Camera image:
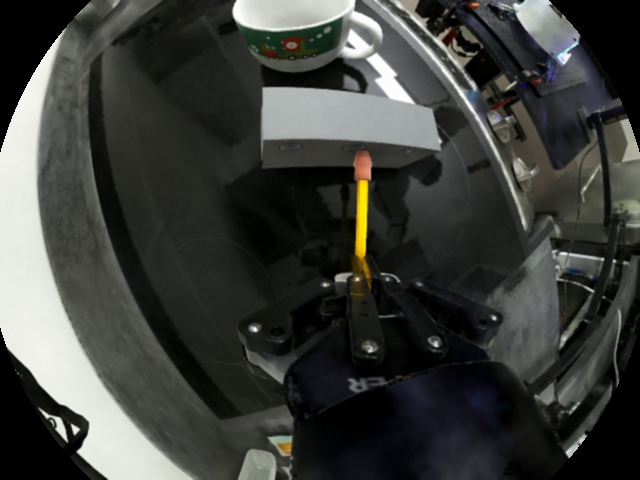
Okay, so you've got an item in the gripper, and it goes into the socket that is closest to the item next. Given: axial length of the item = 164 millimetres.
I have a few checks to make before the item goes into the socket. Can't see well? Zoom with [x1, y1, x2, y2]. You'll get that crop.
[310, 140, 410, 240]
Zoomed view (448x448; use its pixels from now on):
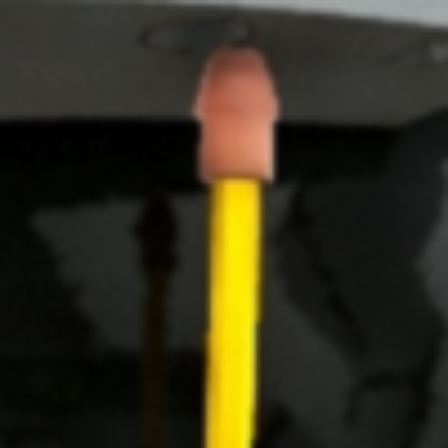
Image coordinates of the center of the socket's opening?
(197, 35)
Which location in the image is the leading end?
(236, 50)
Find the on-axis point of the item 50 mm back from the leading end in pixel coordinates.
(232, 349)
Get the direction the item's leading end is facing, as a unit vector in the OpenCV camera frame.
[0.02, -0.99, -0.12]
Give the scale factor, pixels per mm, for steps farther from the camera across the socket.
1.9
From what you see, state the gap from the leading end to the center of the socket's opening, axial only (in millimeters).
2.5 mm
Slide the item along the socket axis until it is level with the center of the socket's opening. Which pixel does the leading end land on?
(235, 36)
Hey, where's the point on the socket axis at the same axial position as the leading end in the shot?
(198, 49)
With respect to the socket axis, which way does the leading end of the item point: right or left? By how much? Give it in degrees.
Right, 7 deg
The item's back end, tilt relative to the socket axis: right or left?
Left
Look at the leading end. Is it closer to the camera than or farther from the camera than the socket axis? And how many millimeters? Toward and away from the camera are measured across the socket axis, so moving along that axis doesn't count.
Unclear from this view: somewhere between 4.0 mm closer and 6.0 mm farther. A closer look or another angle would help.
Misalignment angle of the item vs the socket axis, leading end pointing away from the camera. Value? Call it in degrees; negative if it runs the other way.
-3
